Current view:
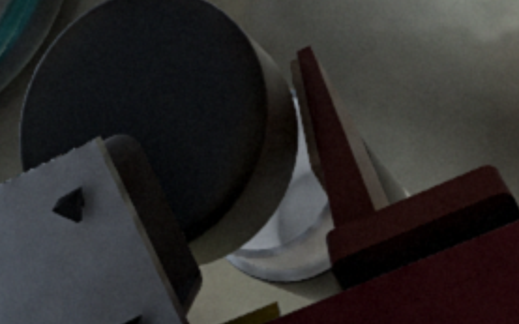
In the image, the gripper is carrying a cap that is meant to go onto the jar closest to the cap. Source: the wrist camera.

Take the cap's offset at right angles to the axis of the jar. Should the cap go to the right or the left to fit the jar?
It should go to the right.

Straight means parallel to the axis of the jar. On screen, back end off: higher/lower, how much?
Lower, 3°

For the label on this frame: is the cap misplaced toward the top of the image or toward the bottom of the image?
Bottom

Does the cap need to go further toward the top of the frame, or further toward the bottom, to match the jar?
Further toward the top
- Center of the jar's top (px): (255, 166)
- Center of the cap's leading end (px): (180, 139)
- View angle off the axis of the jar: 24 deg
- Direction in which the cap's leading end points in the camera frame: [0.39, 0.38, 0.84]
